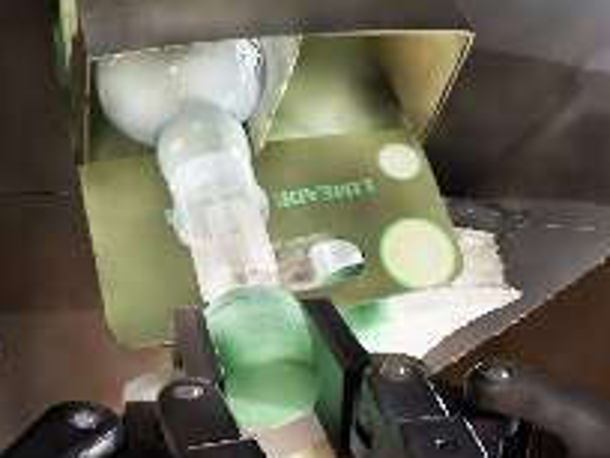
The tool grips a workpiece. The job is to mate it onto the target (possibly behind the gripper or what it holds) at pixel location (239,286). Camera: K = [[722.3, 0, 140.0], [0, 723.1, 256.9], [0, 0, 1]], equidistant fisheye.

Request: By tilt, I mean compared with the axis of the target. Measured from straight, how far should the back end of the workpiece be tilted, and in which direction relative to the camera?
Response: 23°, away from the camera
